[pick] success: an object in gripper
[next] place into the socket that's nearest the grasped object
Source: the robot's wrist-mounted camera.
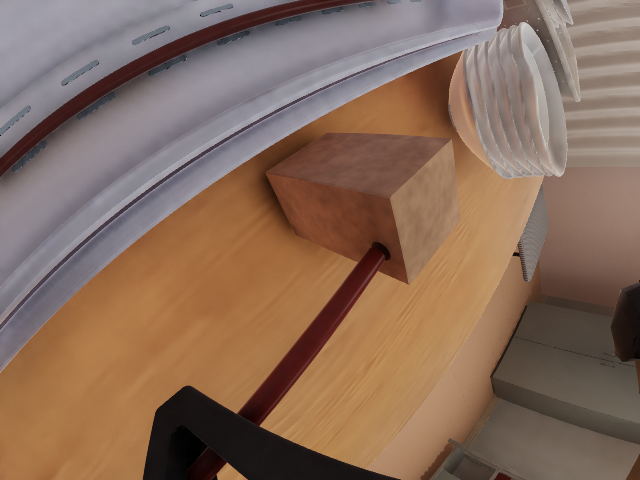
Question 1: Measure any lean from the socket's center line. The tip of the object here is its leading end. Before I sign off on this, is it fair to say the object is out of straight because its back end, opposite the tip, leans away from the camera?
No
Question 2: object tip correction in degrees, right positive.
7
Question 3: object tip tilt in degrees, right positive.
-7
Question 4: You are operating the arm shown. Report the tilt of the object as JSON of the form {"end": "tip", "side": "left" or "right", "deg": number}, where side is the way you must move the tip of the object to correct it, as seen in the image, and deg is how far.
{"end": "tip", "side": "right", "deg": 7}
